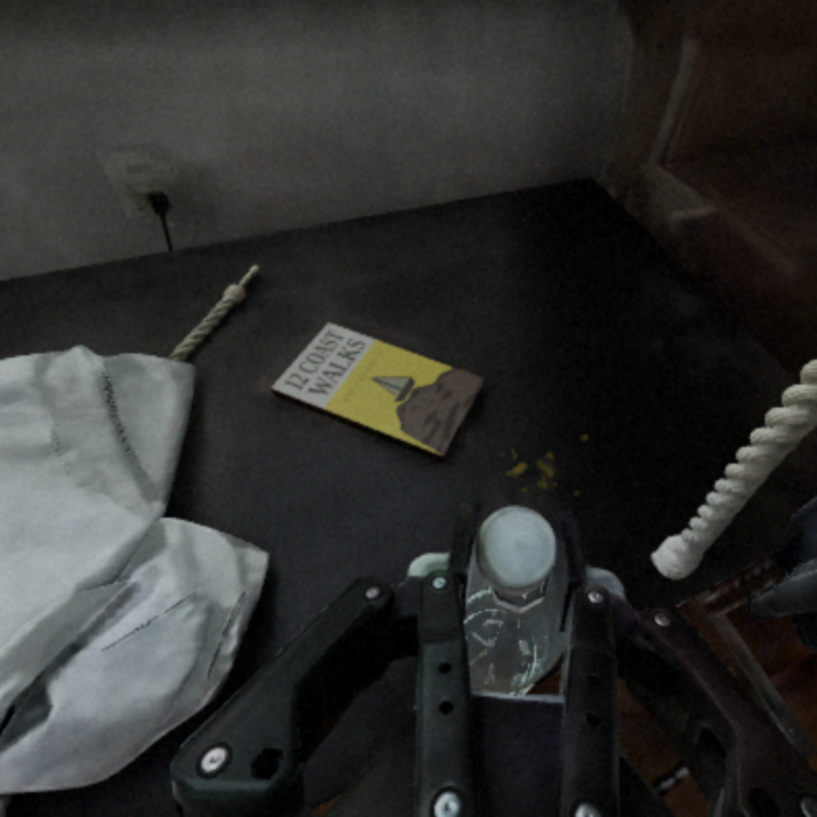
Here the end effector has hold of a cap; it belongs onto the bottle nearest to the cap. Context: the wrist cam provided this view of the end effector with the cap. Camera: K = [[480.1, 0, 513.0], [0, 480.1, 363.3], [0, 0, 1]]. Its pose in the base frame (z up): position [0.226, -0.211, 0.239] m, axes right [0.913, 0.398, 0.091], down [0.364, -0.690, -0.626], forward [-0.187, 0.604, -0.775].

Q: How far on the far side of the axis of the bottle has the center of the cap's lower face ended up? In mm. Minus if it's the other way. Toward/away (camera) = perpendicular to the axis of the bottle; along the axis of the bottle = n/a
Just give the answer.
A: 5.2
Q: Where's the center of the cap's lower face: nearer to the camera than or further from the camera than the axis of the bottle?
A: further
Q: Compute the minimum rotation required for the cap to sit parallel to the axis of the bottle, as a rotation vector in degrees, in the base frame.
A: [-4, 0, 0]
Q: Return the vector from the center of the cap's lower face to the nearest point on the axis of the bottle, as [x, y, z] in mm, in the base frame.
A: [4.2, -4.8, 0.0]
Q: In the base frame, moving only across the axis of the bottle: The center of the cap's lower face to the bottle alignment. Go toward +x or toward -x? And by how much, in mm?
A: +x, 4.2 mm
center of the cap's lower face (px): [514, 553]
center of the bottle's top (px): [519, 572]
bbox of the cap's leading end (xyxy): [475, 514, 553, 595]
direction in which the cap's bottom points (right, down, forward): [-0.06, 0.58, 0.81]
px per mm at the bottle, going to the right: 2.7
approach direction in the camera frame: [-0.09, 0.63, 0.77]
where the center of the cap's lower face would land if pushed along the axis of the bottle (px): [513, 555]
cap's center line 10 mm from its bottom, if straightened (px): [517, 544]
